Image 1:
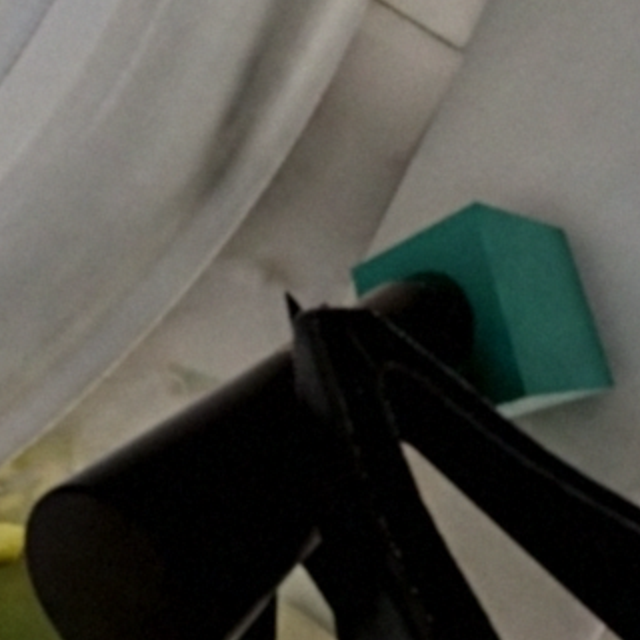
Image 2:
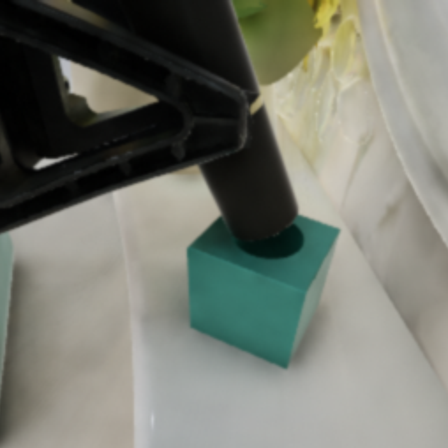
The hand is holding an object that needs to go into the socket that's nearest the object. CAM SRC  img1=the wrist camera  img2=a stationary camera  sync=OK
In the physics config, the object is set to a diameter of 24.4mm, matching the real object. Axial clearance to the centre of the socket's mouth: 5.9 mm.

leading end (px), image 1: (410, 337)
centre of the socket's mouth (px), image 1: (425, 328)
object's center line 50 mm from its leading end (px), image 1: (258, 468)
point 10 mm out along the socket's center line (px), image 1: (394, 327)
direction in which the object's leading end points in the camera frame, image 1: [0.39, -0.24, 0.89]
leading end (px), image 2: (264, 219)
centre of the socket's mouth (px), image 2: (268, 235)
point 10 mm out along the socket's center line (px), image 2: (271, 210)
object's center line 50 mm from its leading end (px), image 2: (198, 56)
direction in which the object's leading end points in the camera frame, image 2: [0.31, 0.72, 0.62]
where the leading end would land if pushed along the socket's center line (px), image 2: (262, 233)
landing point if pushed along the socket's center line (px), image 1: (428, 338)
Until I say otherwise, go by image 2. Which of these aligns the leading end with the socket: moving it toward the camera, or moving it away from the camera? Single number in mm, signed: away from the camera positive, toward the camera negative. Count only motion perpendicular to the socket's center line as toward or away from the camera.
-0.6
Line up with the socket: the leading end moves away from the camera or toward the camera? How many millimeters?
toward, 0.6 mm
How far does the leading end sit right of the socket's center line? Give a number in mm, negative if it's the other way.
-2.0
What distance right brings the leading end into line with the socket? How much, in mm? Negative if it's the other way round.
+2.0
